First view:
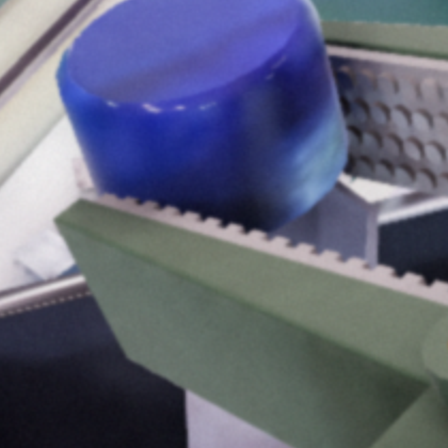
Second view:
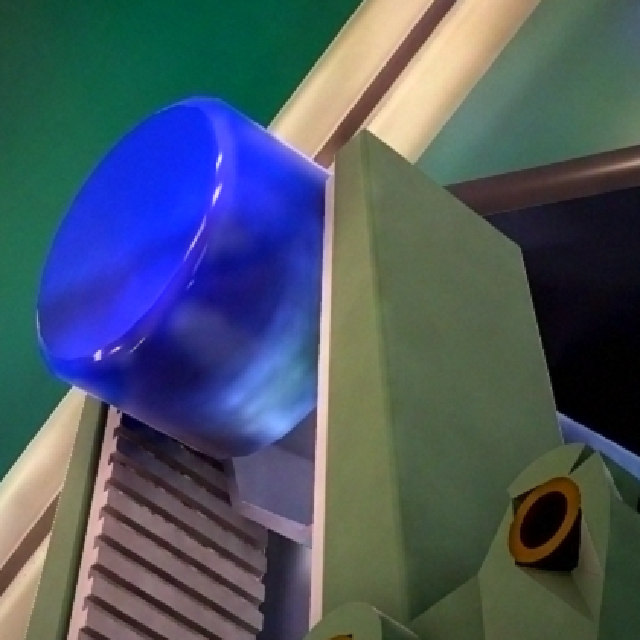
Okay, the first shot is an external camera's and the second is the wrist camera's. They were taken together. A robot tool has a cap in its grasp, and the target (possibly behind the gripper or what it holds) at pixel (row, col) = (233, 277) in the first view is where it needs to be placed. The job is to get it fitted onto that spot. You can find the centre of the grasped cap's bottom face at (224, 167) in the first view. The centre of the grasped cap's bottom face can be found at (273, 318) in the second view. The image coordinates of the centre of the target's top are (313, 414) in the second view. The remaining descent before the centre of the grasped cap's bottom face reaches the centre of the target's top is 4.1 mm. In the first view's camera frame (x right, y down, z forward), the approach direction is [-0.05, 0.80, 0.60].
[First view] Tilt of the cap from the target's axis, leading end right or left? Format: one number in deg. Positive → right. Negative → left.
12.7

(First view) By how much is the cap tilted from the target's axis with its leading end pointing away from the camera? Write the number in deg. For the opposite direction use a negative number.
-5.5

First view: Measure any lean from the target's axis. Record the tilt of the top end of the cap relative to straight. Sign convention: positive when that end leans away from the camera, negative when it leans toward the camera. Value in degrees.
5.5°

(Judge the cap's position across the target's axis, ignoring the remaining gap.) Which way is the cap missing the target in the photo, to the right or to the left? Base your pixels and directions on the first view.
It's missing it to the left.

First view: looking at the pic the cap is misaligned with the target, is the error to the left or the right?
to the left

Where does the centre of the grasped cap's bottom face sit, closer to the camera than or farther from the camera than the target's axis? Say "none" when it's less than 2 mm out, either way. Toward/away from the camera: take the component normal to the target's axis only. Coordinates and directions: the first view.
Farther

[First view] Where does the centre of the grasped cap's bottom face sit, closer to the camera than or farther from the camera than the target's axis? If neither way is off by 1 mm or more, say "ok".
Farther
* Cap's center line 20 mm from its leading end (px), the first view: (186, 44)
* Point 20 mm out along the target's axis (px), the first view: (277, 116)
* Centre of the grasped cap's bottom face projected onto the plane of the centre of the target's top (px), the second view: (296, 329)
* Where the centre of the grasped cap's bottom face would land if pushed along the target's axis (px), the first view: (225, 190)

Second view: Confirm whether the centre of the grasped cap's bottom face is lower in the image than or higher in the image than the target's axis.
Higher

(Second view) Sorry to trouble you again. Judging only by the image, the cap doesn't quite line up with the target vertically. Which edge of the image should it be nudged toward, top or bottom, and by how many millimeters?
Bottom, 8 mm
